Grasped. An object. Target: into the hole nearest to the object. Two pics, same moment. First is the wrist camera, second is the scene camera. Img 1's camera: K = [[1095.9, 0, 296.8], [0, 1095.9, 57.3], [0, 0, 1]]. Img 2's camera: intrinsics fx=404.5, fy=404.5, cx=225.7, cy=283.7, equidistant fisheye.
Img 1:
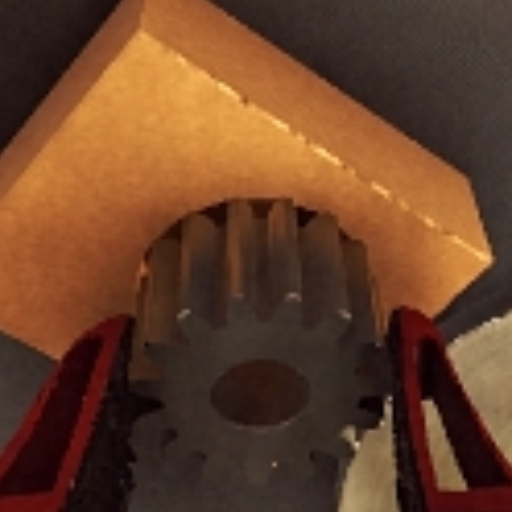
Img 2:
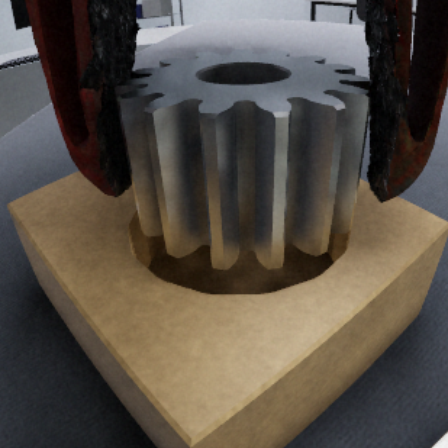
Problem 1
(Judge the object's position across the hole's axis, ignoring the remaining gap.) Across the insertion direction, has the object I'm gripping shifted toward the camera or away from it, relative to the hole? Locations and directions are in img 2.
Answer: It has shifted away from the camera.
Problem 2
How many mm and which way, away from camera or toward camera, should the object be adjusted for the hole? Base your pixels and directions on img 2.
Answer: 2.9 mm toward the camera.
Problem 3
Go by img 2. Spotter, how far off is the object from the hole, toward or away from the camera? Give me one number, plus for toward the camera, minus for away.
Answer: -2.9 mm
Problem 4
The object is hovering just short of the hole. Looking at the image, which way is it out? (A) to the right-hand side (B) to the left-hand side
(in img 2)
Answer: A
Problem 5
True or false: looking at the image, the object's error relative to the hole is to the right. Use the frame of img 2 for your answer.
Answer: True
